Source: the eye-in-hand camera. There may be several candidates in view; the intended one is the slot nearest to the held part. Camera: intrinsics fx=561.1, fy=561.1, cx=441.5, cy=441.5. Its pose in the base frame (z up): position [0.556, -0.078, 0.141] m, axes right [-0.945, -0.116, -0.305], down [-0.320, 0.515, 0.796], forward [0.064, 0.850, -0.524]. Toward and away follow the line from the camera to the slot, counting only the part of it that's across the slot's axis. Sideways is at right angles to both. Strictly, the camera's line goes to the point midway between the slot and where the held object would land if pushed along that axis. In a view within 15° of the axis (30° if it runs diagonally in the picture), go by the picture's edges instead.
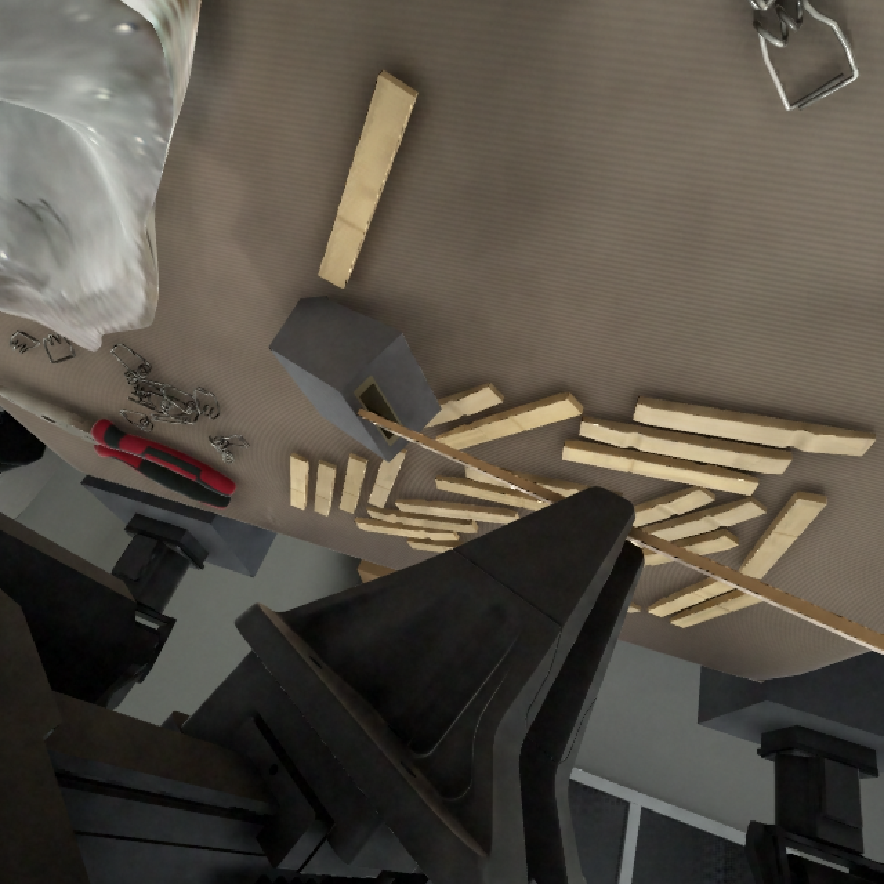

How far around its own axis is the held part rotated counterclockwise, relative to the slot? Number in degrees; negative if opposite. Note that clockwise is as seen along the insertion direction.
+21.3
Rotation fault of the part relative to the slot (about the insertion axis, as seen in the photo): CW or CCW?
CCW
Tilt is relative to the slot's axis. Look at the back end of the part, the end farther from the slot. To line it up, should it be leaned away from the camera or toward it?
Toward it
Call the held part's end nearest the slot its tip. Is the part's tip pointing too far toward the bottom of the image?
Yes
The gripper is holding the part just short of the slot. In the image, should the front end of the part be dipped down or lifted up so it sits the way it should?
up
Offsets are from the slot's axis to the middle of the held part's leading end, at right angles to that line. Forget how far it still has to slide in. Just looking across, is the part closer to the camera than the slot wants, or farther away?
closer
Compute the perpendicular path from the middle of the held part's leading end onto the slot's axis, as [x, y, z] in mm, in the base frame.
[-2.3, 0.8, -3.4]
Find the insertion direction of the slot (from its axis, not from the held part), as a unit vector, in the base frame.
[0.79, 0.42, -0.45]
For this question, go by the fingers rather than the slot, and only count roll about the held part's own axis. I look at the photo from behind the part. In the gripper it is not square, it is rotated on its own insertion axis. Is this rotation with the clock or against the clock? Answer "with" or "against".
against
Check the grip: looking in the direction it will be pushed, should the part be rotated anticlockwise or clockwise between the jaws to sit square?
It should be rotated clockwise between the jaws.
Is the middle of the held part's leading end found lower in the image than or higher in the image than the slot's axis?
lower
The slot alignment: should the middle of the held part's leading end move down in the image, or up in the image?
up
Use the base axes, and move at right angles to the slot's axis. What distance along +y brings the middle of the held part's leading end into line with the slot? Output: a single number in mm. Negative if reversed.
+0.8
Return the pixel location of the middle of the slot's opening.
[381, 412]
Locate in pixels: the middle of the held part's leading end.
[377, 420]
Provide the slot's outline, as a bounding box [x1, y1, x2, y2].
[358, 382, 401, 440]
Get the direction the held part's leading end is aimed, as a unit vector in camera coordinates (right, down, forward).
[-0.73, -0.31, 0.61]
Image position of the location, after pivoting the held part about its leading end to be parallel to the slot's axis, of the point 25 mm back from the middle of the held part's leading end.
[426, 452]
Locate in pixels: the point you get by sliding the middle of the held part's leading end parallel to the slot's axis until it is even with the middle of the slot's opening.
[370, 417]
